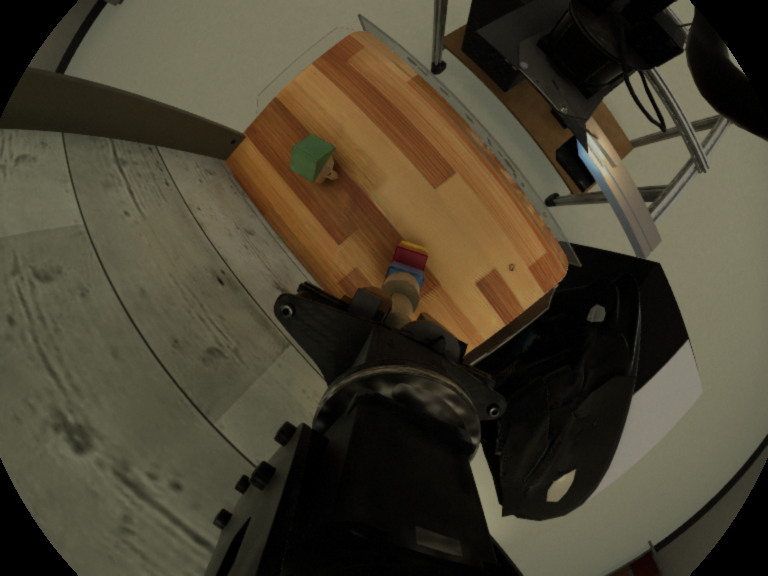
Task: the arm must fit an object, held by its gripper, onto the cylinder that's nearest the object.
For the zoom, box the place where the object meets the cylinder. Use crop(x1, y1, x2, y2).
crop(330, 280, 430, 380)
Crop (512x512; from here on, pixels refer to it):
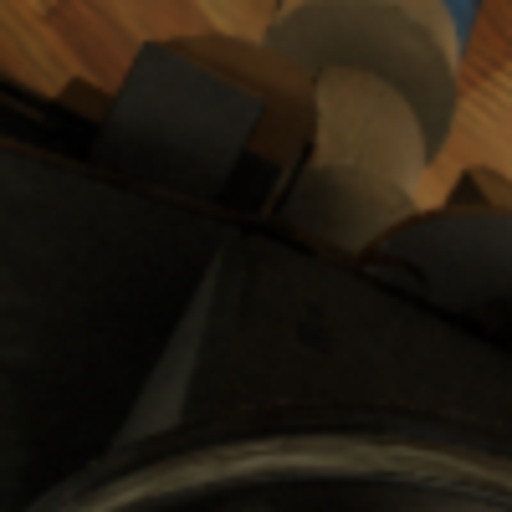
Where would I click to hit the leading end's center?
(334, 153)
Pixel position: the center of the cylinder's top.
(350, 99)
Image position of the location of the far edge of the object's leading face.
(311, 236)
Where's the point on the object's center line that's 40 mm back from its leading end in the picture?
(334, 232)
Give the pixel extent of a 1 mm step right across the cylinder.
7.3
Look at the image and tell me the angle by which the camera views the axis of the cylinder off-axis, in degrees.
16.1°
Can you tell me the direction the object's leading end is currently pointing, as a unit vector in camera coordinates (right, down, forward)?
[0.04, -0.14, 0.99]
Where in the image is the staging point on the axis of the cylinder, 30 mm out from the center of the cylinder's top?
(331, 167)
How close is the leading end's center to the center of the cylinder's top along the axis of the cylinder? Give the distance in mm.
Hard to tell at this size: about 0 to 15 mm. A closer look would settle it.
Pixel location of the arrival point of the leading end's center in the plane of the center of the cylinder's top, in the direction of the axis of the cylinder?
(336, 146)
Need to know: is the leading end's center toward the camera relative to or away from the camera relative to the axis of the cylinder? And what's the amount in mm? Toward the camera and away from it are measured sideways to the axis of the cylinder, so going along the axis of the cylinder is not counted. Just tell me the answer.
away, 7.1 mm
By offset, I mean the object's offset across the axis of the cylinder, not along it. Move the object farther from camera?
No
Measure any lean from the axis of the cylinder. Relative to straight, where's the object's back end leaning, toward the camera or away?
It's leaning toward the camera.
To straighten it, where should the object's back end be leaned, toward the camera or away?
It should be leaned away from the camera.
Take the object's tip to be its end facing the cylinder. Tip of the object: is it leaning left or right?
Left.
